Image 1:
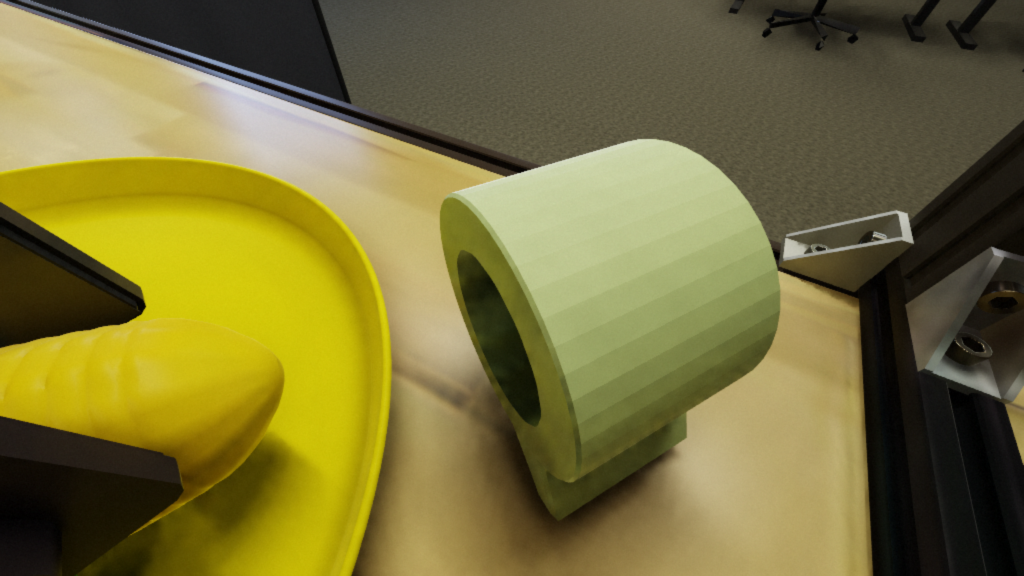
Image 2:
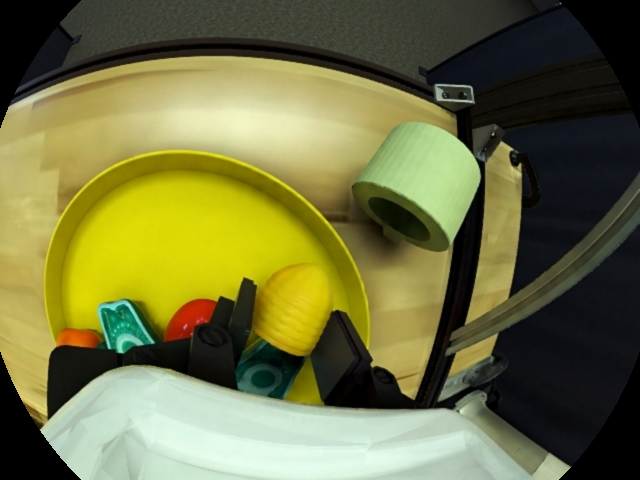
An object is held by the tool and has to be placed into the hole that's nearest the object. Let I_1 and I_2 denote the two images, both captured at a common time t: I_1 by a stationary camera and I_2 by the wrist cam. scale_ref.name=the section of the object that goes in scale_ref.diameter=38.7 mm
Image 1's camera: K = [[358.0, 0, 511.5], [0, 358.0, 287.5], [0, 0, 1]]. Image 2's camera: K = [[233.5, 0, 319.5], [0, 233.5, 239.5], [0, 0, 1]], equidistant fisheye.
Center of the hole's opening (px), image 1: (493, 337)
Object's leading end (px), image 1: (280, 366)
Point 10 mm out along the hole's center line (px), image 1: (449, 357)
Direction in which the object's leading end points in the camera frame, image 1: [0.87, -0.33, 0.37]
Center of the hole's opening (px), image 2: (398, 220)
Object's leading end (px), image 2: (319, 265)
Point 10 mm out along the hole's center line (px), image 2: (389, 235)
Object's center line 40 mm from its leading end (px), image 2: (278, 330)
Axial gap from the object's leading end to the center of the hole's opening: 43.8 mm
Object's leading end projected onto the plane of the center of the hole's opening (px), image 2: (366, 197)
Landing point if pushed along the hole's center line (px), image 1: (461, 296)
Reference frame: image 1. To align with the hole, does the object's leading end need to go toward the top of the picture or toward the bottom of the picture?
Down
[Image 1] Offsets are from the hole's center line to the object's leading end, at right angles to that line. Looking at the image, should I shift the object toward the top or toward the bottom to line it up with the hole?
Shift it toward the bottom of the image.
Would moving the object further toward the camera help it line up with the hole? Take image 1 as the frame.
Yes
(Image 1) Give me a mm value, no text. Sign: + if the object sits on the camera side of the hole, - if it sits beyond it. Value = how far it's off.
-17.7
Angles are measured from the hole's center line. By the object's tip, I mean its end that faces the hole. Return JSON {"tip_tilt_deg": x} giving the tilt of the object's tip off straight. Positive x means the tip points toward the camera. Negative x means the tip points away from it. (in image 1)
{"tip_tilt_deg": -4.2}
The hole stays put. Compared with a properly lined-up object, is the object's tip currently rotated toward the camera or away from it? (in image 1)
The tip is rotated 4.2° away from the camera.
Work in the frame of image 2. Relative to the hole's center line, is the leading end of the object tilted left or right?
Left
